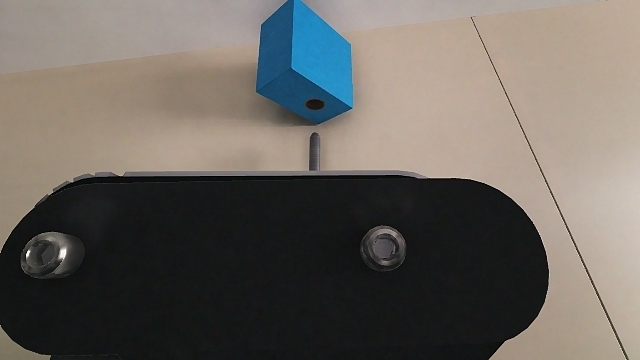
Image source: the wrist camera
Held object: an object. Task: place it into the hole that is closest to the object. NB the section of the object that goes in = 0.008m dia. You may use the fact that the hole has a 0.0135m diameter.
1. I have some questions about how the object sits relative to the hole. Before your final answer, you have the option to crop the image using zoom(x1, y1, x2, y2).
zoom(260, 90, 360, 190)
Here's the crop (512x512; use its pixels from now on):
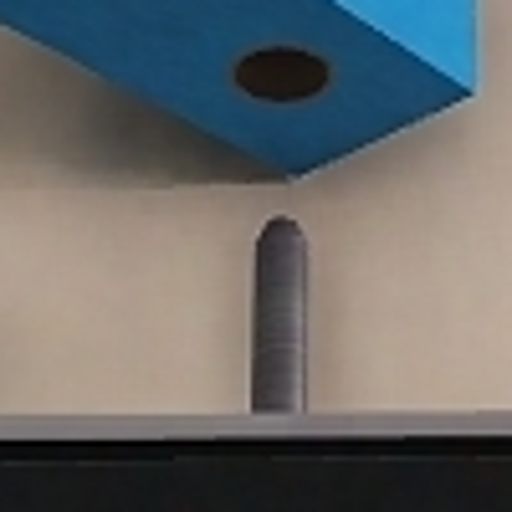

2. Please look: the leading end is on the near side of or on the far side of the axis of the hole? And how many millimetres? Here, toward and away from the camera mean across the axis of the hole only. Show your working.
Leading end at (282, 225), hole at (281, 75)
Gap along the axis ≈ 22.9 mm
Pushed straight in, it lands at (283, 86)
Its miss has a component of 10.8 px to the far side
Scale that way ≈ 3.8 px/mm
Offset = 10.8 / 3.8 = 2.8 mm
Answer: 2.8 mm to the far side

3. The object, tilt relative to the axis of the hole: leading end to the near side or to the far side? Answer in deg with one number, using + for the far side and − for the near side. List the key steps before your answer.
If it were straight, the object would be seen about 62° from end-on
It's seen about 56° from end-on
Its tail end leans 62 - 56 = 6° to the near side, so its leading end points to the far side
Answer: 6
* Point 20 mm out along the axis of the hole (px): (280, 197)
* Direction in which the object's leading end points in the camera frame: [0.00, -0.90, 0.43]
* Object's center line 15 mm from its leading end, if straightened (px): (281, 322)
